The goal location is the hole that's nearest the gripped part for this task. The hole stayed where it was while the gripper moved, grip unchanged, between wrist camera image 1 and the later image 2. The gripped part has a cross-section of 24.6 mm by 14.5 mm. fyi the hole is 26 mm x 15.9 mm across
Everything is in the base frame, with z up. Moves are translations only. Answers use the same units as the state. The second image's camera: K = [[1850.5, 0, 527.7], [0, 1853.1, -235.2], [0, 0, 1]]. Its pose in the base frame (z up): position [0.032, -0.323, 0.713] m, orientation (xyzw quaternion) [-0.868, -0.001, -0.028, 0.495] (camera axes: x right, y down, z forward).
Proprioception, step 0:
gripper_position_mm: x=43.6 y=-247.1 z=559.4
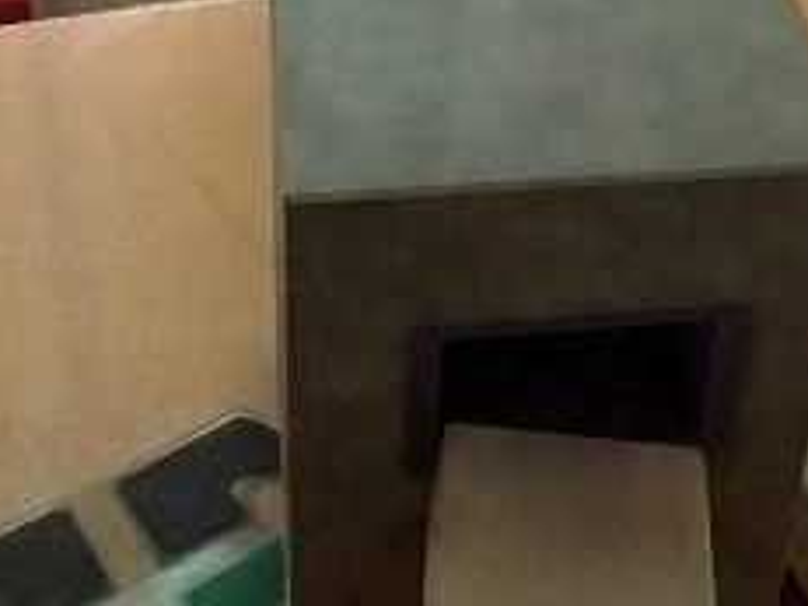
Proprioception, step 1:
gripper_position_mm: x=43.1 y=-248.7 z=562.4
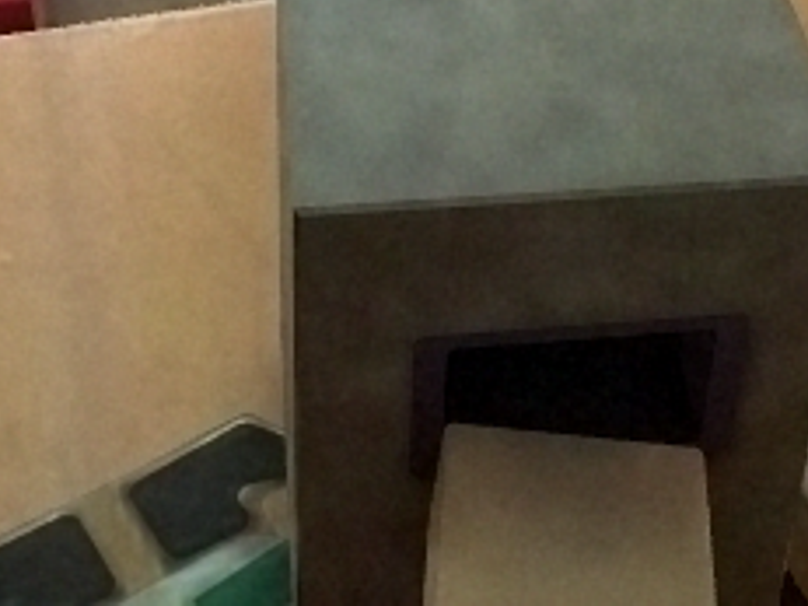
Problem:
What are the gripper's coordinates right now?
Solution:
x=43.1 y=-248.7 z=562.4
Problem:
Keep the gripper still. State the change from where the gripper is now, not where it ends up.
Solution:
x=0.0 y=0.0 z=0.0
